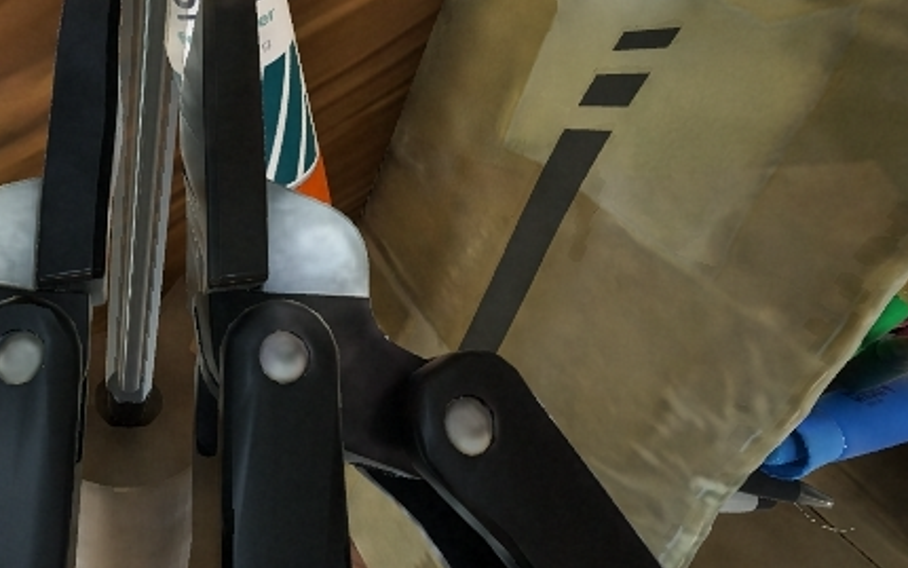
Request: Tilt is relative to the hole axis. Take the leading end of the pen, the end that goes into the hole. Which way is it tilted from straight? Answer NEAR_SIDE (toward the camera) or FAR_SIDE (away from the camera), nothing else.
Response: FAR_SIDE
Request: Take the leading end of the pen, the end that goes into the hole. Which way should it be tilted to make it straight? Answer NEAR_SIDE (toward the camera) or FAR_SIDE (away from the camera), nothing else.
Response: NEAR_SIDE
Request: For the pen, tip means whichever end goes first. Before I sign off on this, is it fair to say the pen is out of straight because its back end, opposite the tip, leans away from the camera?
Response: No
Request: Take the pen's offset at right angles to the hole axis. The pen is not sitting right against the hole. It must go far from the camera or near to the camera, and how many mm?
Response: Far from the camera, by 4.0 mm.
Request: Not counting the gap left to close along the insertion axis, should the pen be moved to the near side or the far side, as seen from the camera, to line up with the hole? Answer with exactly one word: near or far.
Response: far
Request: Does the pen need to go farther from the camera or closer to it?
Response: Farther from the camera, by 4.0 mm.
